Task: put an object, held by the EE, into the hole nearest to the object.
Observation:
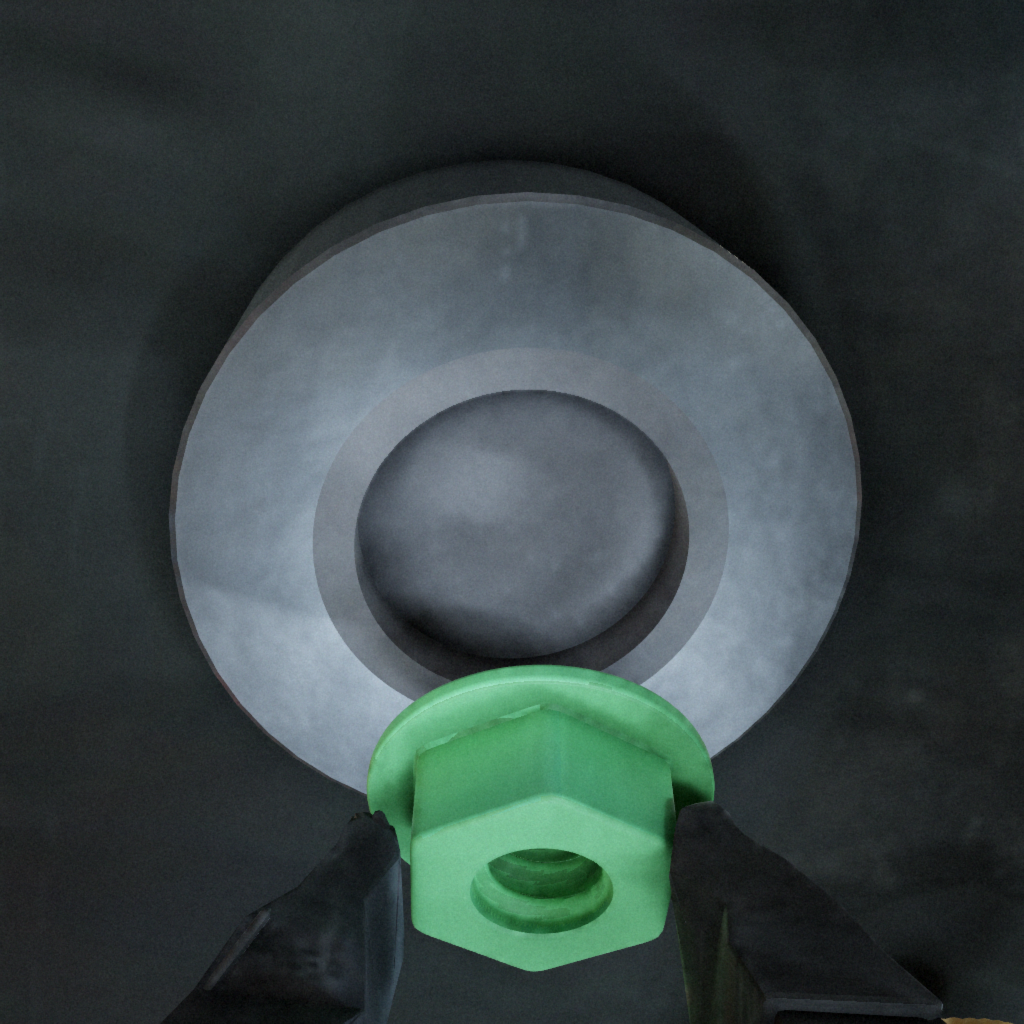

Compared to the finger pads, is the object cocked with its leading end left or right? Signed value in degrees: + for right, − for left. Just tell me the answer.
0.9

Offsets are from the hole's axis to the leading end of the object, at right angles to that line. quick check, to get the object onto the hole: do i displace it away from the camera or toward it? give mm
toward the camera, 15.0 mm

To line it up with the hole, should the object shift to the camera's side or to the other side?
the camera's side

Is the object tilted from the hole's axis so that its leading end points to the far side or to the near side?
near side

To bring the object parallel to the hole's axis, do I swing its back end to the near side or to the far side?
near side

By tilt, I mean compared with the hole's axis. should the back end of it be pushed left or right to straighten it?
right

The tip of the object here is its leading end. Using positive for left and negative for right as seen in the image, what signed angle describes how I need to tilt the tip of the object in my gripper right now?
6.7°

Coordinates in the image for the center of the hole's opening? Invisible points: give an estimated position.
[523, 550]

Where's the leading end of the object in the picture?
[539, 784]

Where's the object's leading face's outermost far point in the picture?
[562, 885]

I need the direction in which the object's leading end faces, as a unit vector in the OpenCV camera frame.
[0.01, -0.60, 0.80]

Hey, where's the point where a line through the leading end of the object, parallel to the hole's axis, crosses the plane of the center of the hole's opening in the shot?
[521, 665]
